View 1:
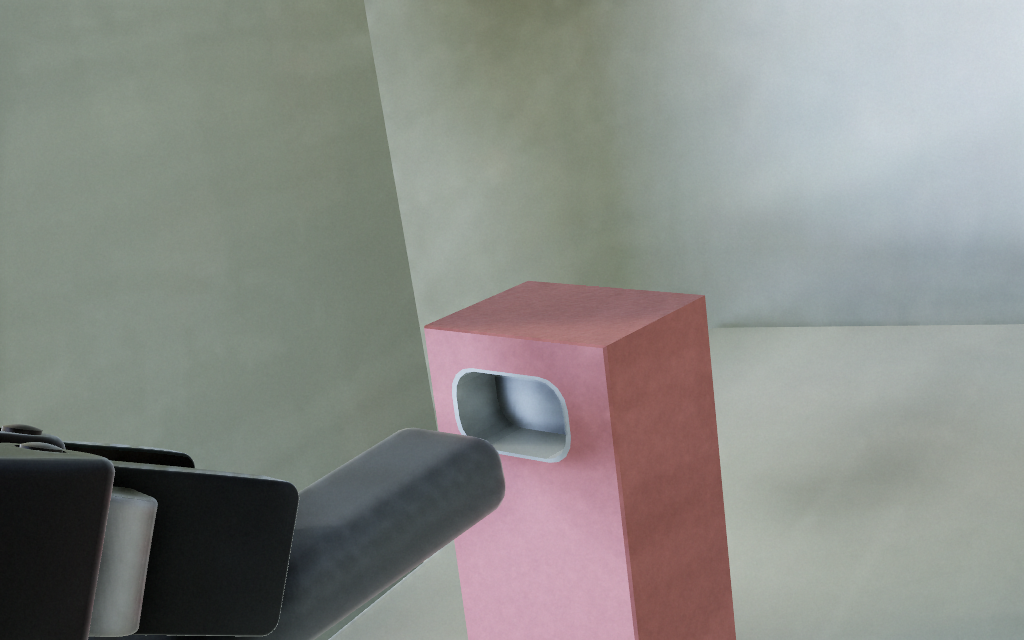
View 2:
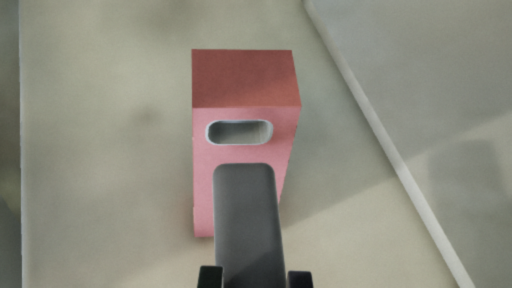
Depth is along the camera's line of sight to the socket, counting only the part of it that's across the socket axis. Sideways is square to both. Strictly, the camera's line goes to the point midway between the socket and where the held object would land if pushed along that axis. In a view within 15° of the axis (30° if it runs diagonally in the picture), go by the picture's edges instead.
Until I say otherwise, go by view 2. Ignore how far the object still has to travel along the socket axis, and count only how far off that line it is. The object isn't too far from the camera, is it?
Yes, it is.
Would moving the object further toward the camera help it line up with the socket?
Yes
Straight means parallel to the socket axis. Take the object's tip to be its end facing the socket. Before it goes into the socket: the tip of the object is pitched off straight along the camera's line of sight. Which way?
Toward the lens
